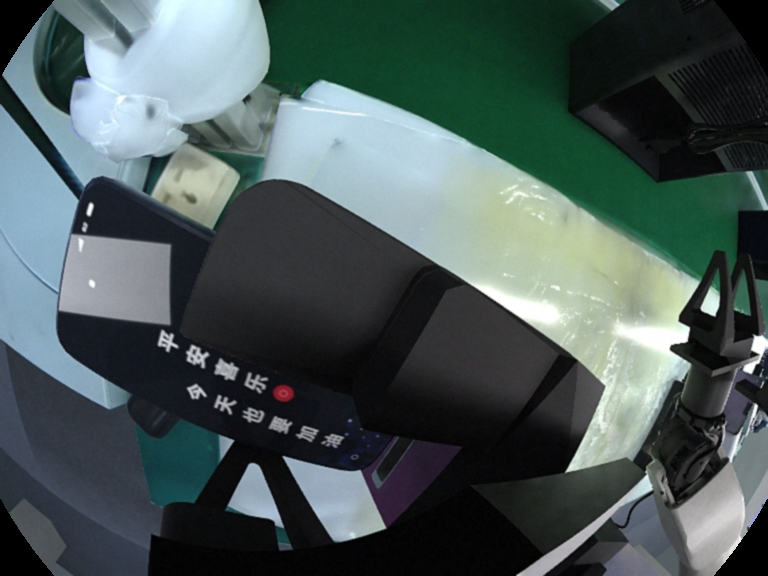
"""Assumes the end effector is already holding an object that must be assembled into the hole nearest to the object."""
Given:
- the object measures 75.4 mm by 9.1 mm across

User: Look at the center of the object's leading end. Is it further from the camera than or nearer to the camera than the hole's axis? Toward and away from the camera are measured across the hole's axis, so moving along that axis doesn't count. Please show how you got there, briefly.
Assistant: Leading end at [404, 417], hole at [413, 427]
Gap along the axis ≈ 19.3 mm
Pushed straight in, it lands at [434, 424]
Its miss has a component of 19.9 px nearer to the camera
Scale that way ≈ 1.27 px/mm
Offset = 19.9 / 1.27 = 15.7 mm
Final answer: nearer

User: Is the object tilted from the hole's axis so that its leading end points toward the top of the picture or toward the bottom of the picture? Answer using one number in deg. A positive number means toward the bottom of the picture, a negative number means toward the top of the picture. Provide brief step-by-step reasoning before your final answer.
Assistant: Leading end at [404, 417]
50 mm back along its center line: [301, 384]
If it were straight, that would be at [301, 386]
The difference has a component of 2.3 px toward the top of the picture
At about 2.55 px/mm, that's 2.3 / 2.55 = 0.9 mm
Its tail end leans asin(0.9 / 50) = 1° that way, so its leading end points toward the bottom of the picture
Final answer: 1

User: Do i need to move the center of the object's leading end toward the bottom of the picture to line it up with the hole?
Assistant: yes

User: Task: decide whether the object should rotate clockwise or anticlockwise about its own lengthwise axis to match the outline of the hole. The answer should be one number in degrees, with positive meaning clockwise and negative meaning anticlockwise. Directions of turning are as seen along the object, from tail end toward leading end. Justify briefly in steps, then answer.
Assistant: Across its leading end, its midline runs from [370, 462] to [442, 362]
Matched to the hole, that would run from [371, 465] to [440, 359]
So it's rolled about 4° clockwise
Final answer: -4

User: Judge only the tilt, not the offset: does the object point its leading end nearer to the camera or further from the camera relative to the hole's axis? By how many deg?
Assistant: 1° nearer

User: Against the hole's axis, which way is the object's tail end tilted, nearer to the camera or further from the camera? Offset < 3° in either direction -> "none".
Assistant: none

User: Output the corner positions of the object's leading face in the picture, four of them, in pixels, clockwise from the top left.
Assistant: [438, 357], [447, 367], [372, 468], [367, 455]

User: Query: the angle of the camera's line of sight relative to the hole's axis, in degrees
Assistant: 51

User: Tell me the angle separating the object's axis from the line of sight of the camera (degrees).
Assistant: 55
